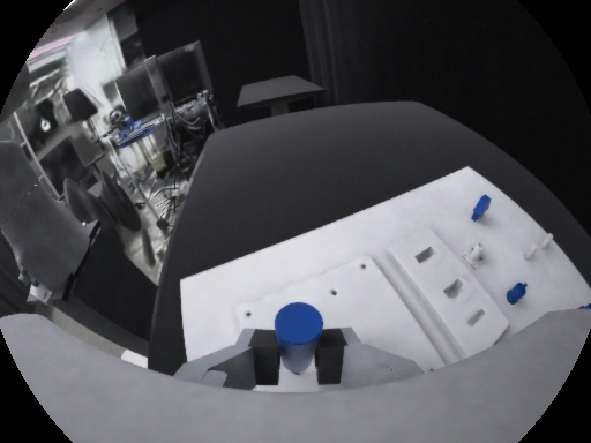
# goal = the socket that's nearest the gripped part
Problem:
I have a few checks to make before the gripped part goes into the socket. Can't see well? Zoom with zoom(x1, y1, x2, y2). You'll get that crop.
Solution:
zoom(220, 300, 340, 420)
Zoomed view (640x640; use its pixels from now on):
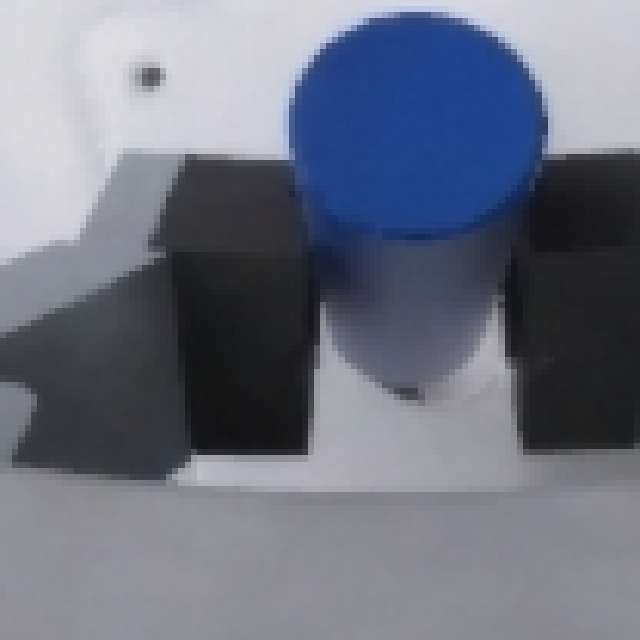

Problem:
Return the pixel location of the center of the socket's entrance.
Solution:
(433, 335)

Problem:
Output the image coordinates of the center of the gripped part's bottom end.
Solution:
(406, 312)

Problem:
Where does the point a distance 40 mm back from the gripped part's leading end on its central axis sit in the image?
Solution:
(415, 171)

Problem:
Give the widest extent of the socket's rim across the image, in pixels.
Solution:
147 px

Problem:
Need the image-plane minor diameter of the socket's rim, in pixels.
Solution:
135 px

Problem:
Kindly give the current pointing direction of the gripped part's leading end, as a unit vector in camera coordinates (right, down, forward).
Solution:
[-0.01, 0.77, 0.64]

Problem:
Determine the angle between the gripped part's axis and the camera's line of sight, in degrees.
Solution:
14°

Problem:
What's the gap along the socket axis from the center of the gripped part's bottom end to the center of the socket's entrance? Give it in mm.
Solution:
Unclear when looking along the axis: roughly 11 to 26 mm. A look from the side would help.

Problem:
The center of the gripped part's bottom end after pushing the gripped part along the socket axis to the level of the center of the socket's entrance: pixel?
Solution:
(434, 339)

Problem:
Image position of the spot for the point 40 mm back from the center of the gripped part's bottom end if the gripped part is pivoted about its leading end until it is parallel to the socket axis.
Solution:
(321, 222)

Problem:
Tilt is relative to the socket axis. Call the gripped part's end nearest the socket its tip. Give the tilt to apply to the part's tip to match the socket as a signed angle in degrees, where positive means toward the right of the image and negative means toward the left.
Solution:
+9°

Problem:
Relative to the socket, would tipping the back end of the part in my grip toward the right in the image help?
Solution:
No

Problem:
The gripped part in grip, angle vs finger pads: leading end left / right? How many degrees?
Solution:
0°

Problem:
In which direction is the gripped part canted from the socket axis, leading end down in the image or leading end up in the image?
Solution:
Down

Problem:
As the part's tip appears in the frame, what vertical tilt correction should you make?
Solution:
Tip tilted up

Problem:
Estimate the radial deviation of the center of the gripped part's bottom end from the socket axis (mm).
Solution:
0 mm
